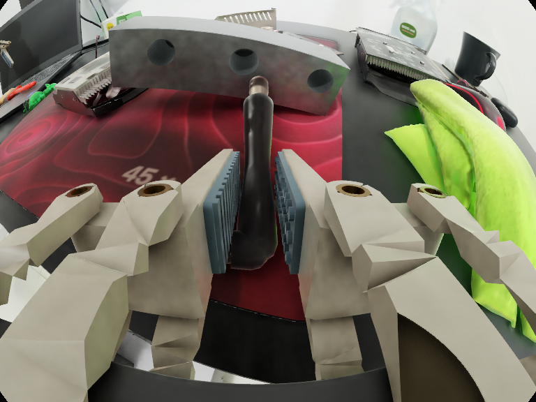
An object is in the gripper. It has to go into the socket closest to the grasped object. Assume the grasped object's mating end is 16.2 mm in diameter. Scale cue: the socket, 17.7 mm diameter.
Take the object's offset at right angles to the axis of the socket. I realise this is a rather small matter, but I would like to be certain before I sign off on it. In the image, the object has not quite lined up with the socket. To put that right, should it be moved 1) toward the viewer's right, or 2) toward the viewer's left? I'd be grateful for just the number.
2
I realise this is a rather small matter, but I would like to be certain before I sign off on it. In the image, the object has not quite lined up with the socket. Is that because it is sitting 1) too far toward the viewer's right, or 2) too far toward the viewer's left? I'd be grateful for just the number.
1
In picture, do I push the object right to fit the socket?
No
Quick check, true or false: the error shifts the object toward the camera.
False
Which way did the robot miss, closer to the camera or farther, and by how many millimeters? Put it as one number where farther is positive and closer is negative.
+13 mm
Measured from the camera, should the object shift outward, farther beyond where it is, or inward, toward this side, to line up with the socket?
Inward
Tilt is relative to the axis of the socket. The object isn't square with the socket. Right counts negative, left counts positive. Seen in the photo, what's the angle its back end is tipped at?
5°
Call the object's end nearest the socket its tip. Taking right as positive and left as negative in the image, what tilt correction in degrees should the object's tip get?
-5°
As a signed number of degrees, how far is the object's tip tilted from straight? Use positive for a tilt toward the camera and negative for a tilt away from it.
+8°
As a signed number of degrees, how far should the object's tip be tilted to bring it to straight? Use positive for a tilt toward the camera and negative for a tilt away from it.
-8°
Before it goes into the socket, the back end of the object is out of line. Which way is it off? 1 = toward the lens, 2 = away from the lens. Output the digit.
2
